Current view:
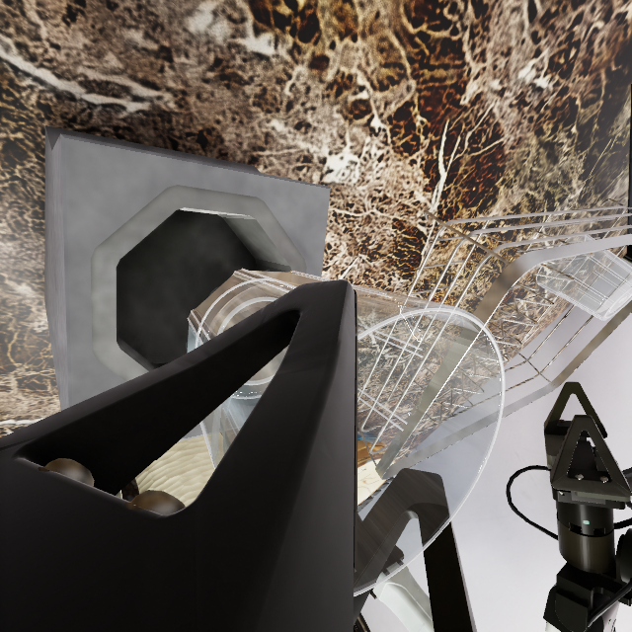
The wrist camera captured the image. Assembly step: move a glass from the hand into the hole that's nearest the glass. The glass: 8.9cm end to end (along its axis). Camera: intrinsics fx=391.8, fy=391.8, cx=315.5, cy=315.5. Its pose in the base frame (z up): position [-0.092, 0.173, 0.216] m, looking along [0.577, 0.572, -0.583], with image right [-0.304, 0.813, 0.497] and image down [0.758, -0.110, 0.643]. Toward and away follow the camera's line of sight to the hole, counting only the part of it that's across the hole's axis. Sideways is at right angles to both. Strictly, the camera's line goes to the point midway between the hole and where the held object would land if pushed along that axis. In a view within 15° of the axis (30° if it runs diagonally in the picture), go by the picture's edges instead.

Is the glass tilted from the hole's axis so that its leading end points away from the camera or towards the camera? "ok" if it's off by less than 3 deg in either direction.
ok
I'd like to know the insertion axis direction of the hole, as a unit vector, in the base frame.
[0.46, 0.00, -0.89]
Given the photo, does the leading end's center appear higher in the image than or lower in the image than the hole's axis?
lower
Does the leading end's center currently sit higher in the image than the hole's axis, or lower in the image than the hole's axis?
lower
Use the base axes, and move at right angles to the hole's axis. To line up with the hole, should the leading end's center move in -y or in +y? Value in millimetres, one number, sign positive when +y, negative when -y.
-18.1
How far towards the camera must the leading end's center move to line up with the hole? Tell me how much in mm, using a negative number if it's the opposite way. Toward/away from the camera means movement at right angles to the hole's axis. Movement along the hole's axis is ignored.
24.6
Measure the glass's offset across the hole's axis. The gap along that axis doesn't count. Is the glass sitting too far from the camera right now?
Yes
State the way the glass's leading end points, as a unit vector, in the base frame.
[0.39, 0.08, -0.92]
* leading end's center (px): (259, 340)
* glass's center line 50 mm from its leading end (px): (319, 393)
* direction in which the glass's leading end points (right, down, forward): [-0.51, -0.30, 0.80]
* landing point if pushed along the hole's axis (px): (254, 337)
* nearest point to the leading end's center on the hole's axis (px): (219, 305)
